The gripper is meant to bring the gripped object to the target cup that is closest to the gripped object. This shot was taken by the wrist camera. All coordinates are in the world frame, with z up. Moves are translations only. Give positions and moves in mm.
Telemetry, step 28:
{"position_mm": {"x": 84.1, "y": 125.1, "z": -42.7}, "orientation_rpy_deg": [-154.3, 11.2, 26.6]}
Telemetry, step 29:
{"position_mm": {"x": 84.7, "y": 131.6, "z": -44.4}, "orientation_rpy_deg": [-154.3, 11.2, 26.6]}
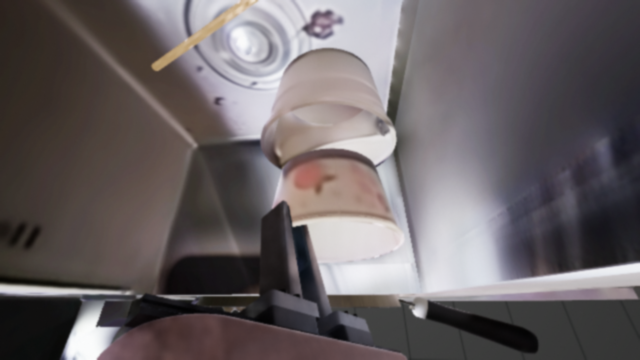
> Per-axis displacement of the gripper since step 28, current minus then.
{"x": 0.6, "y": 6.5, "z": -1.7}
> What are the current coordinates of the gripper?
{"x": 84.7, "y": 131.6, "z": -44.4}
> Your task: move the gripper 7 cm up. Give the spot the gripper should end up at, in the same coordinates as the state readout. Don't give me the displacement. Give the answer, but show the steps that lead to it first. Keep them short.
Now at {"x": 84.7, "y": 131.6, "z": -44.4}
Move by {"x": 0.0, "y": 0.0, "z": 70.0}
x: 84.7 + 0.0 = 84.7
y: 131.6 + 0.0 = 131.6
z: -44.4 + 70.0 = 25.6
=> {"x": 84.7, "y": 131.6, "z": 25.6}
